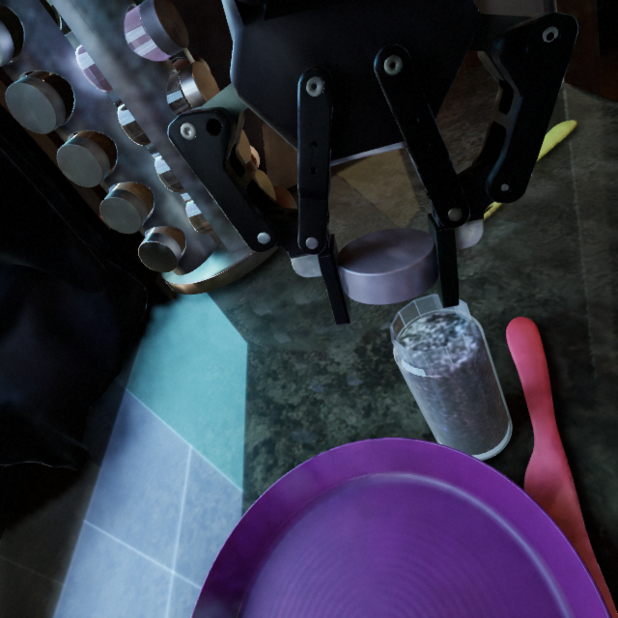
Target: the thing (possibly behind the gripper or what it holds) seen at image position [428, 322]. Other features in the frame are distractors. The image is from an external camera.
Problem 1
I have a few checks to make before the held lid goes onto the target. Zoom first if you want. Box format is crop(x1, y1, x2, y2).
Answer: crop(330, 180, 530, 380)
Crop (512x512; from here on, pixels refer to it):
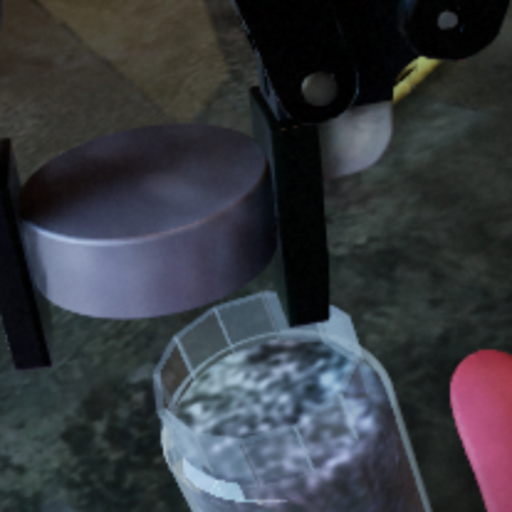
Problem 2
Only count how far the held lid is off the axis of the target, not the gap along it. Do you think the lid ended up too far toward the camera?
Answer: No
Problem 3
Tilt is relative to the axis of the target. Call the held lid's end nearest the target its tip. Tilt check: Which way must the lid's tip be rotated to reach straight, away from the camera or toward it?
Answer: The tip must be rotated 7° away from the camera.
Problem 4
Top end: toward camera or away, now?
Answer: away
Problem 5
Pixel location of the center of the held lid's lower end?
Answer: [152, 252]
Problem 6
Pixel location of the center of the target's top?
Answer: [252, 363]
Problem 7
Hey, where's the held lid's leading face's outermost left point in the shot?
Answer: [34, 279]
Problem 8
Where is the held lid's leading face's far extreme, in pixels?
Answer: [129, 201]
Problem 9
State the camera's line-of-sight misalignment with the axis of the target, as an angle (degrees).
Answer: 47°
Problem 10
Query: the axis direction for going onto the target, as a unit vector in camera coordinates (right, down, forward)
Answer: [0.43, 0.69, 0.58]
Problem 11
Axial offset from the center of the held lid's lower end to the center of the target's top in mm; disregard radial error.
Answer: 21.3 mm
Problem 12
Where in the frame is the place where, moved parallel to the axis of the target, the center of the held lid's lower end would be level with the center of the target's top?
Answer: [190, 335]
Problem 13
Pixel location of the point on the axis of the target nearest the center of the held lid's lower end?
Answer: [216, 277]
